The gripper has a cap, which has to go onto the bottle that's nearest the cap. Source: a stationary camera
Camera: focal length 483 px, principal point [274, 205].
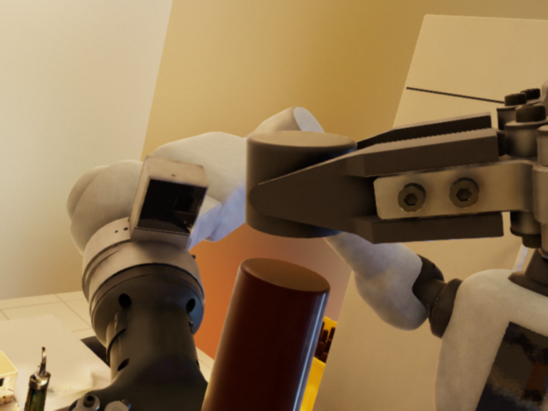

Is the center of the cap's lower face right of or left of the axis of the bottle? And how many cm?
0.06 cm left
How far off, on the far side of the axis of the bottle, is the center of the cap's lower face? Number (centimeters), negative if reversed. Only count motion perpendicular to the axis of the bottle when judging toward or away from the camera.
+0.01
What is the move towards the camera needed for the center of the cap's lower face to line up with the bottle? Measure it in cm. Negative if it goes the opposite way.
+0.01
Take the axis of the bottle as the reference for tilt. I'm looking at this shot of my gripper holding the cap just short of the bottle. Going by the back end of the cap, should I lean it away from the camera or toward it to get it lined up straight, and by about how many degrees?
Away from the camera, 9°
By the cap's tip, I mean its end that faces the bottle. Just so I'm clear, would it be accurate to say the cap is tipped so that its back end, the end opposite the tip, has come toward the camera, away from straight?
Yes
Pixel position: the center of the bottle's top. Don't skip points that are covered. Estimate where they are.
[285, 273]
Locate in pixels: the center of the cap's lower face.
[297, 219]
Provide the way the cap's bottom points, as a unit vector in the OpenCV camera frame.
[-0.03, 0.96, 0.29]
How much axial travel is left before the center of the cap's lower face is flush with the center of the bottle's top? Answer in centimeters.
1.66 cm
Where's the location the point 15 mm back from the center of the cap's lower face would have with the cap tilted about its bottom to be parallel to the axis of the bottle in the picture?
[310, 169]
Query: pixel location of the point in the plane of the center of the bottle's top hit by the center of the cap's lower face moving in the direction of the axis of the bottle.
[284, 272]
